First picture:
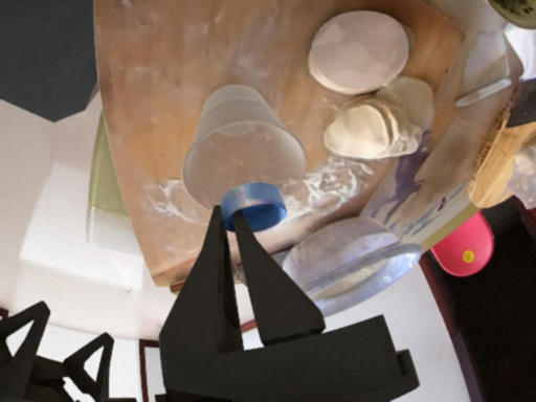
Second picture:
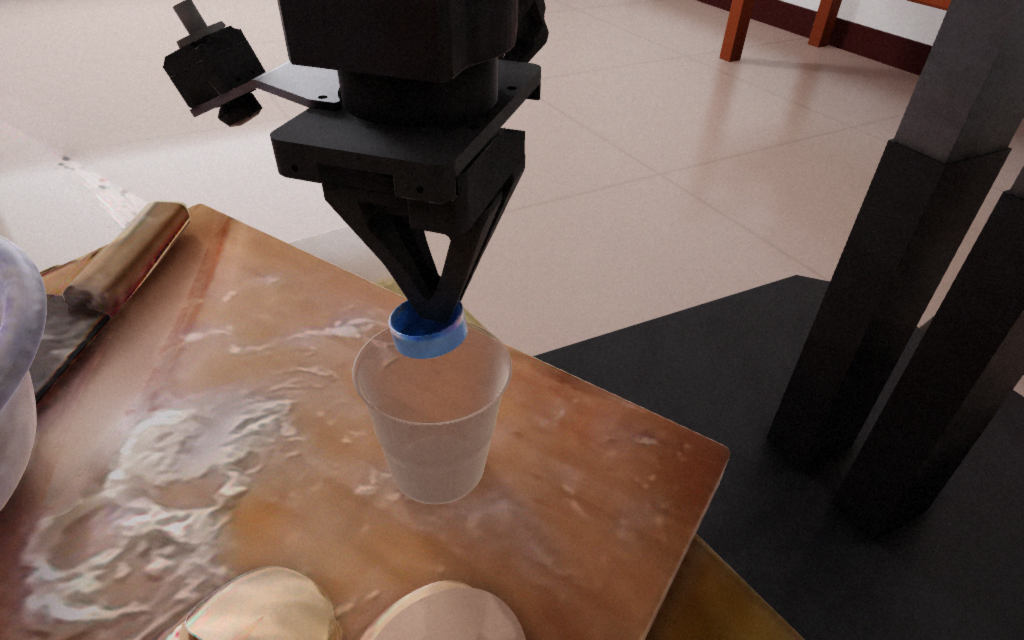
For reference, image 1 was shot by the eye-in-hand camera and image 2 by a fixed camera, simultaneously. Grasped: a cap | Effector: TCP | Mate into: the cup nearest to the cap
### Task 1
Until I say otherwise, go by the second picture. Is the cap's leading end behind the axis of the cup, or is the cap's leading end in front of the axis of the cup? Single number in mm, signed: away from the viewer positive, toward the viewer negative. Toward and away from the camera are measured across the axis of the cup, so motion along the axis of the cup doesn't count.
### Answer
-0.4
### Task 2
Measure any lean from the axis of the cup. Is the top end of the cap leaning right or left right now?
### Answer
Left
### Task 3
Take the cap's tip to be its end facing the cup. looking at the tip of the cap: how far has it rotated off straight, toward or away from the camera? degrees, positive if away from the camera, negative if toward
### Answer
-4.0°
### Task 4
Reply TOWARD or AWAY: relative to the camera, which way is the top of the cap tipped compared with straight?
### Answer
AWAY
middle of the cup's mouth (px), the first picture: (245, 176)
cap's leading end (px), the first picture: (250, 199)
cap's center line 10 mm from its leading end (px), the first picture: (254, 216)
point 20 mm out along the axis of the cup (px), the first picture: (250, 202)
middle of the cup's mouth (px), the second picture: (433, 365)
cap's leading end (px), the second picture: (431, 336)
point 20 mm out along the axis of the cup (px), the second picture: (431, 332)
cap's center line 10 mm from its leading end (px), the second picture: (426, 318)
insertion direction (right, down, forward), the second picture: [-0.04, 0.78, 0.62]
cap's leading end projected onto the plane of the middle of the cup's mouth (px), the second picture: (433, 366)
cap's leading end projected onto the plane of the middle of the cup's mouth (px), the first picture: (246, 175)
